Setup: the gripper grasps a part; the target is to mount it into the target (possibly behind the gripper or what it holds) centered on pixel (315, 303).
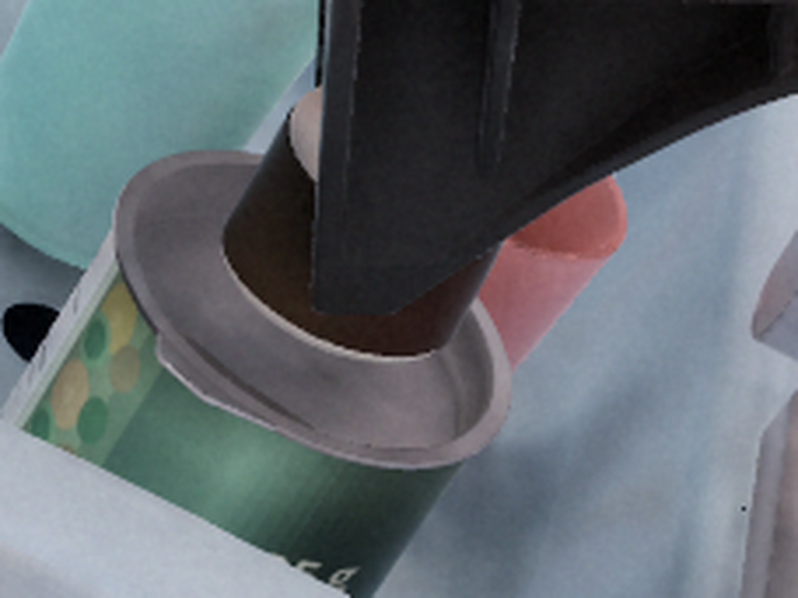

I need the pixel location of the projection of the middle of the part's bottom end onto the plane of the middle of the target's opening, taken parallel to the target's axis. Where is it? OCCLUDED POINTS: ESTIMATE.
[325, 307]
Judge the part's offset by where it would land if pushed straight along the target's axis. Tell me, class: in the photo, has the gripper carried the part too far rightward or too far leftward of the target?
It has carried it too far rightward.
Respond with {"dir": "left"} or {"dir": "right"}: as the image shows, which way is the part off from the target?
{"dir": "right"}
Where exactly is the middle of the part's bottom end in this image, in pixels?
[328, 303]
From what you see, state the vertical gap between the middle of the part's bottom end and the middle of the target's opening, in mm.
0.9 mm
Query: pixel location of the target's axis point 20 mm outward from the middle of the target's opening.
[377, 207]
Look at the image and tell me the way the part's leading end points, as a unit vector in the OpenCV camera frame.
[-0.41, 0.71, 0.57]
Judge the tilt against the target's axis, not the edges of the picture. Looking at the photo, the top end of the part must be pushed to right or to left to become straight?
right
